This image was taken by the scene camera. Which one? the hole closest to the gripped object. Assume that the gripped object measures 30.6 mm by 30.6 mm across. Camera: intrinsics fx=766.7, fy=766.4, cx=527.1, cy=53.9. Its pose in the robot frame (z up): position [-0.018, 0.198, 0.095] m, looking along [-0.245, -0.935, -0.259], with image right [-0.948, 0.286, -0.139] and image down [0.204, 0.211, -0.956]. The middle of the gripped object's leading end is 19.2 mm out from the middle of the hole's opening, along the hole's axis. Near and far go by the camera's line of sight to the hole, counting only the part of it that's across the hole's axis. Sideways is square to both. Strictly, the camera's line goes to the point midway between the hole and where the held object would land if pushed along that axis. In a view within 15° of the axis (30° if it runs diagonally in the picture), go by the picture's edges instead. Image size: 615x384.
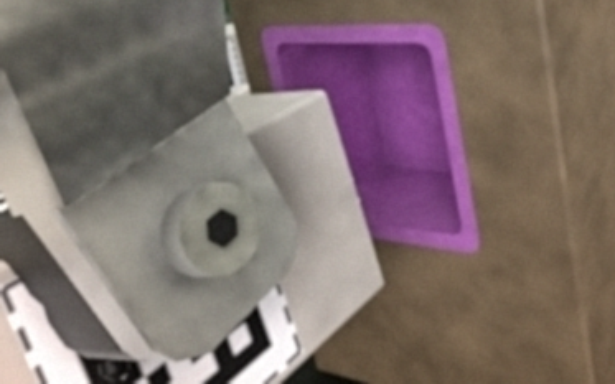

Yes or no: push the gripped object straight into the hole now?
No. Twist the gripped object 5 degrees clockwise, as seen from its tail end. Then slide it straight in.
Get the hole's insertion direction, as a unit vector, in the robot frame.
[-0.71, -0.71, 0.00]
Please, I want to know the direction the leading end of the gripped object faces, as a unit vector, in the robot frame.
[-0.70, -0.71, 0.03]
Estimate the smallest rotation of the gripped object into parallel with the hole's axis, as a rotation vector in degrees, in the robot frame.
[1, -1, -1]
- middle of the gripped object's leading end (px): (282, 188)
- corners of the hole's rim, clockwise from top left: (274, 42), (429, 42), (463, 236), (314, 214)
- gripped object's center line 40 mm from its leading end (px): (5, 368)
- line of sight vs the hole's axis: 47 degrees
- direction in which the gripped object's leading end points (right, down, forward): [0.45, -0.32, 0.83]
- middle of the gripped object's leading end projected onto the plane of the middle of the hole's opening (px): (366, 138)
